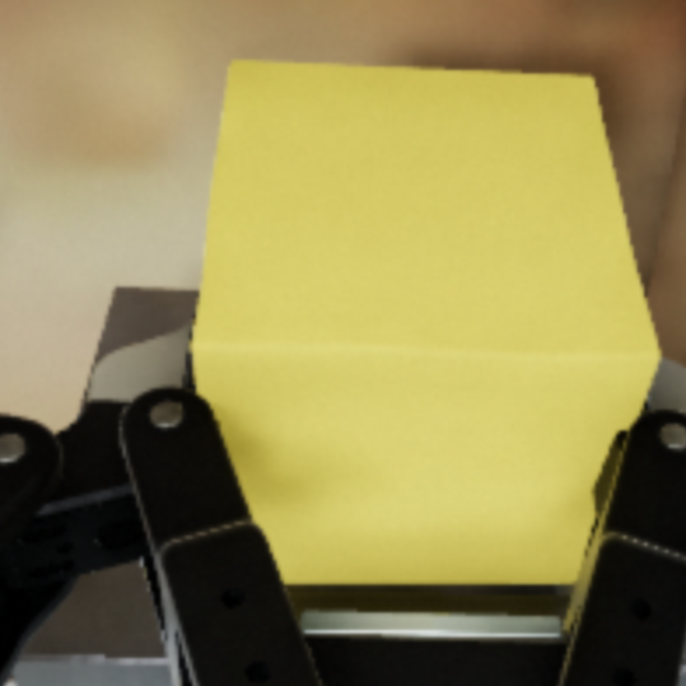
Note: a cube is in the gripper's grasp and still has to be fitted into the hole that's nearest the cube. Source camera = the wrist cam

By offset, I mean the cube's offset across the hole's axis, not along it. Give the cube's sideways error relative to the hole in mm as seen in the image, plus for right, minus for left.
-2.6 mm
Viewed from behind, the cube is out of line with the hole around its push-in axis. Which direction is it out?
Counterclockwise
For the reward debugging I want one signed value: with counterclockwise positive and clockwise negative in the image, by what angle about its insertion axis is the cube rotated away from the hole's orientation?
2°
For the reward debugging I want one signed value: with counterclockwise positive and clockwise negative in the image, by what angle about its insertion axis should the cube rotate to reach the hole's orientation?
-2°
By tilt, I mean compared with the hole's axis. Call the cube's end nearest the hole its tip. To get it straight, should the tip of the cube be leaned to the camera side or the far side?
Lean it 5° to the camera side.
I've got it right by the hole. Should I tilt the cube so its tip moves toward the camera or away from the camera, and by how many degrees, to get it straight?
Tip toward the camera, 5°
